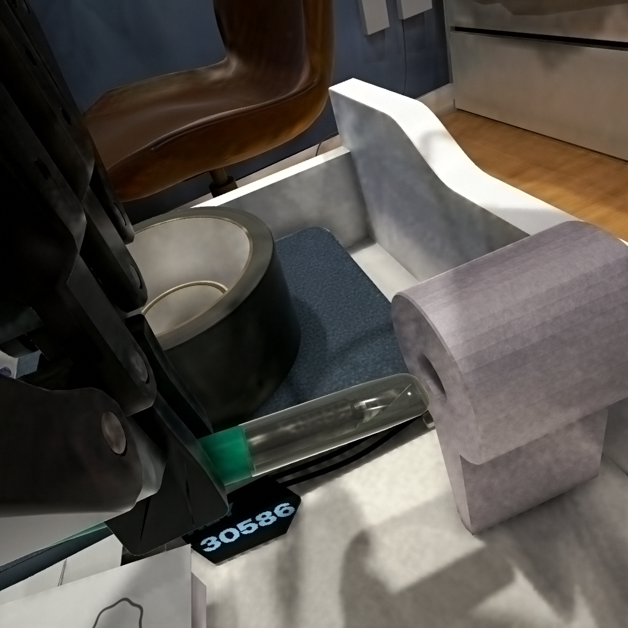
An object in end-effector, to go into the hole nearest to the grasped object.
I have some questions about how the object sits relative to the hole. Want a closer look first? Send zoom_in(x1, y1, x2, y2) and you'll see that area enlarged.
zoom_in(240, 270, 500, 530)
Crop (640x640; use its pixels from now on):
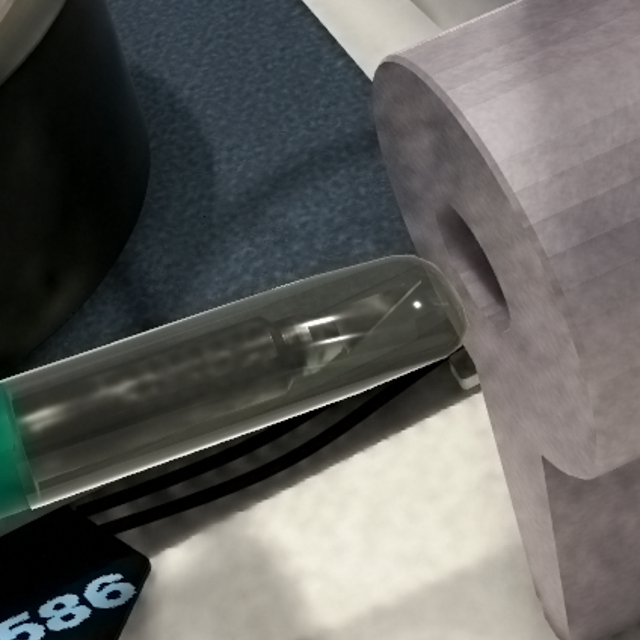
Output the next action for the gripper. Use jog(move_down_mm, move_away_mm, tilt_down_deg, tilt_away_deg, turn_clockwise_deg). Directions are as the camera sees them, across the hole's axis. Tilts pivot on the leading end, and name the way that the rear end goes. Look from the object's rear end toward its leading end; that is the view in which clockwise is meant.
jog(-1.8, 3.4, 5, 6, 0)
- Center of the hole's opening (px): (471, 264)
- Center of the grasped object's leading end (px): (452, 292)
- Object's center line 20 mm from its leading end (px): (265, 357)
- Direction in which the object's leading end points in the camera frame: [0.94, -0.29, 0.16]
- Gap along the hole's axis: 0.4 cm
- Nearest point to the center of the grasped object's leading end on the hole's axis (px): (438, 279)
